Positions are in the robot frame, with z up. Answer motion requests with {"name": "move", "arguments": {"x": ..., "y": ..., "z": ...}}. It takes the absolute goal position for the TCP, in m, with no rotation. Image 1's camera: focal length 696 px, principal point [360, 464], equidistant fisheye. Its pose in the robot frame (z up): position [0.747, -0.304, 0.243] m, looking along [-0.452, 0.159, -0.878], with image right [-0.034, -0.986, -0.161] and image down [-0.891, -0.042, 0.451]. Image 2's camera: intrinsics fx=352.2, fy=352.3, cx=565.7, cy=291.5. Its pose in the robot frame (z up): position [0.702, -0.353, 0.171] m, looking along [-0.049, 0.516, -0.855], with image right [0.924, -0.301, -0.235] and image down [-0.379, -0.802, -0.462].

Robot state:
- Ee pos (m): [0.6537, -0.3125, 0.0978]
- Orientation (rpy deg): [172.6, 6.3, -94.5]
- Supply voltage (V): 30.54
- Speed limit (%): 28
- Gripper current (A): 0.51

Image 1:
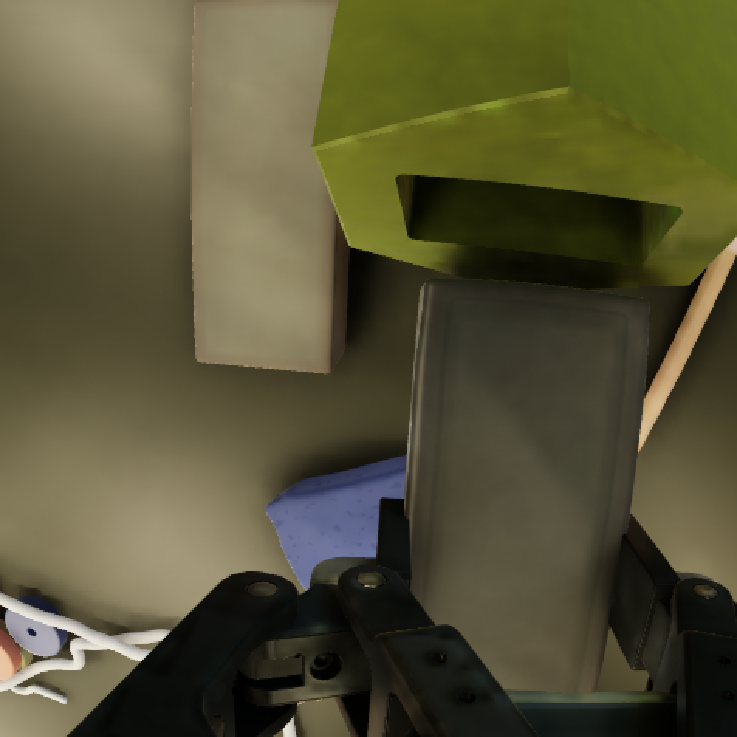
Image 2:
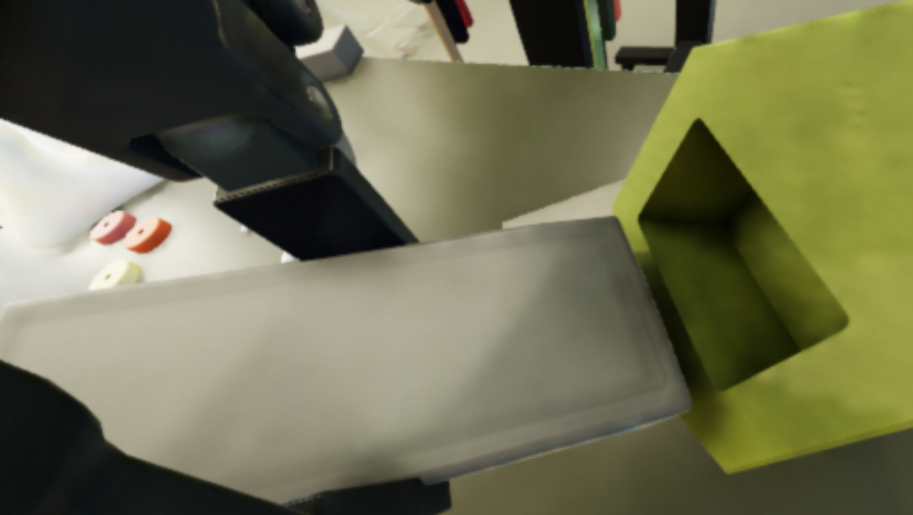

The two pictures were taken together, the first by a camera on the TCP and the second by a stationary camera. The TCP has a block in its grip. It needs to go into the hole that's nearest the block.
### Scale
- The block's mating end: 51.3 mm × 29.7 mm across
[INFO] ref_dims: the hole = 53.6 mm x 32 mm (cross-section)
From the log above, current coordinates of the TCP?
[0.6537, -0.3125, 0.0978]

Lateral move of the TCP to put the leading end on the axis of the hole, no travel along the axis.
{"name": "move", "arguments": {"x": 0.6668, "y": -0.3111, "z": 0.1192}}
